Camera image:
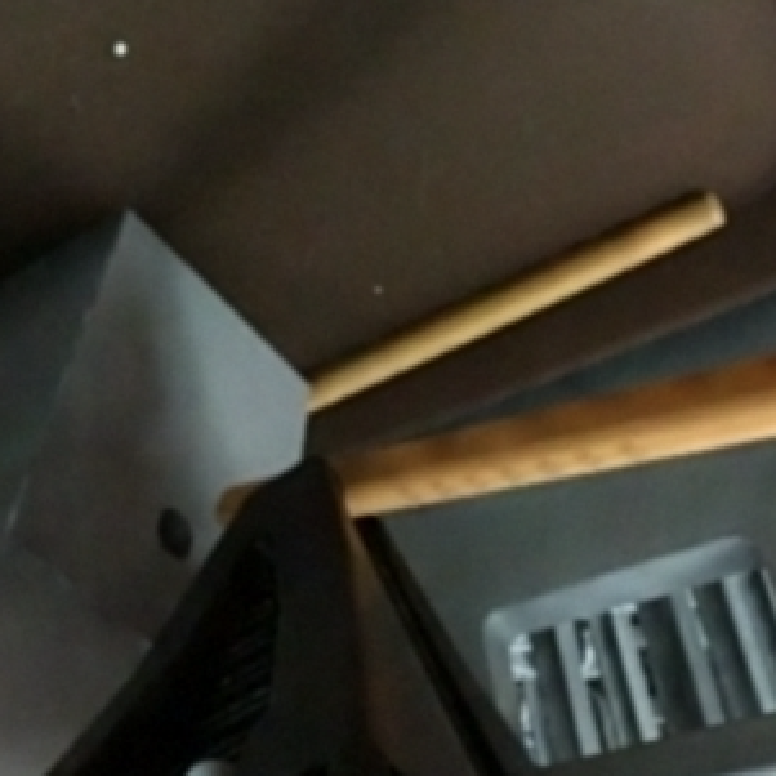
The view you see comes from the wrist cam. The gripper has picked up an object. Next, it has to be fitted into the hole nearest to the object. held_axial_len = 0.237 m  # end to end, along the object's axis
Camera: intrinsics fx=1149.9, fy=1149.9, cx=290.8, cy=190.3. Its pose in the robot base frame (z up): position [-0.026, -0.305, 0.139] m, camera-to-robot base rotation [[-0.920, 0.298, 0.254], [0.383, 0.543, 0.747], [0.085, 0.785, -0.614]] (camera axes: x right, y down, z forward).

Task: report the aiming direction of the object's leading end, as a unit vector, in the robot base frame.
[0.88, 0.43, -0.22]
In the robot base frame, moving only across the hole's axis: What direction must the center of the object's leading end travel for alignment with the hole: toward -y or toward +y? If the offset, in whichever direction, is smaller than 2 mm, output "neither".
neither
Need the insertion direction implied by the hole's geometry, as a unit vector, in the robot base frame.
[0.96, 0.27, 0.00]
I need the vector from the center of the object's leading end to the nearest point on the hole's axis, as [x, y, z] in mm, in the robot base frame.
[0.0, 0.2, -0.3]
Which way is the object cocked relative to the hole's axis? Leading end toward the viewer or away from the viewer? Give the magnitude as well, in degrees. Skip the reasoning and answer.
15 degrees away
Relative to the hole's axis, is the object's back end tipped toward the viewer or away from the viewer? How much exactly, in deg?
15 degrees toward
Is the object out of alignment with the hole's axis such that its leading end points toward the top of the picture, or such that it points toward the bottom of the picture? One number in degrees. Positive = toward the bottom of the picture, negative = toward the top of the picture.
-6
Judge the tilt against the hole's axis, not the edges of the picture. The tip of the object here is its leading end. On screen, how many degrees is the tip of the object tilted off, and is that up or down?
6°, up
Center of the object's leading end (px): (230, 512)
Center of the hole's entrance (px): (175, 533)
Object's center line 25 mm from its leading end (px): (339, 488)
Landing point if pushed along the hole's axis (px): (174, 535)
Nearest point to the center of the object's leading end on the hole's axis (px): (231, 510)
